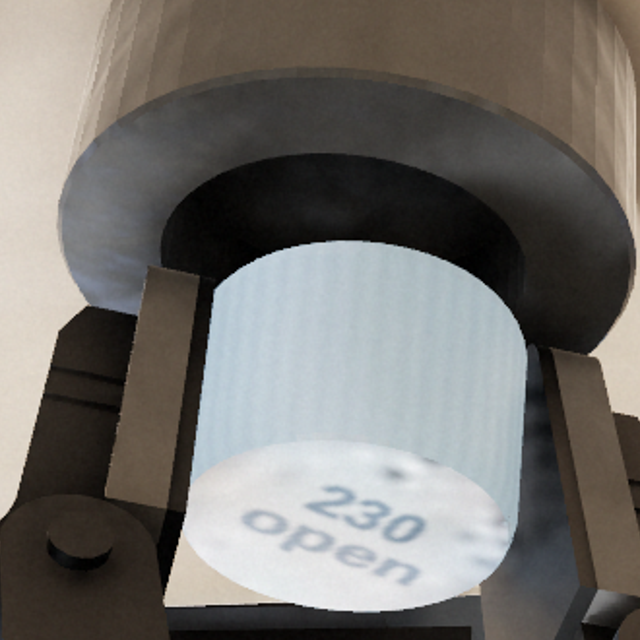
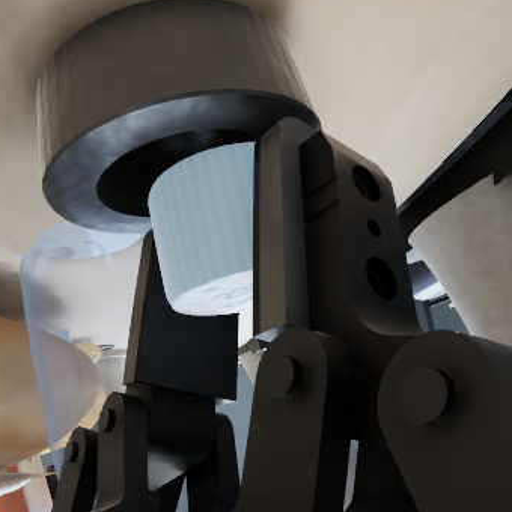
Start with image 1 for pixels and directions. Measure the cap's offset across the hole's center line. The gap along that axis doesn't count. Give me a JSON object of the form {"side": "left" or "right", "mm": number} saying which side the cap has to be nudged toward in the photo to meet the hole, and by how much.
{"side": "left", "mm": 3}
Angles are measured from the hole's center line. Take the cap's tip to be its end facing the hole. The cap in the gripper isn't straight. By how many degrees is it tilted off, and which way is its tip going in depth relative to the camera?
4°, tip away from the camera
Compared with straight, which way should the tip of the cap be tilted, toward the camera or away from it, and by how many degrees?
Toward the camera, 4°
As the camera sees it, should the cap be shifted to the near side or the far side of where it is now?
the near side
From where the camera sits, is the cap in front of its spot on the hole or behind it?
behind
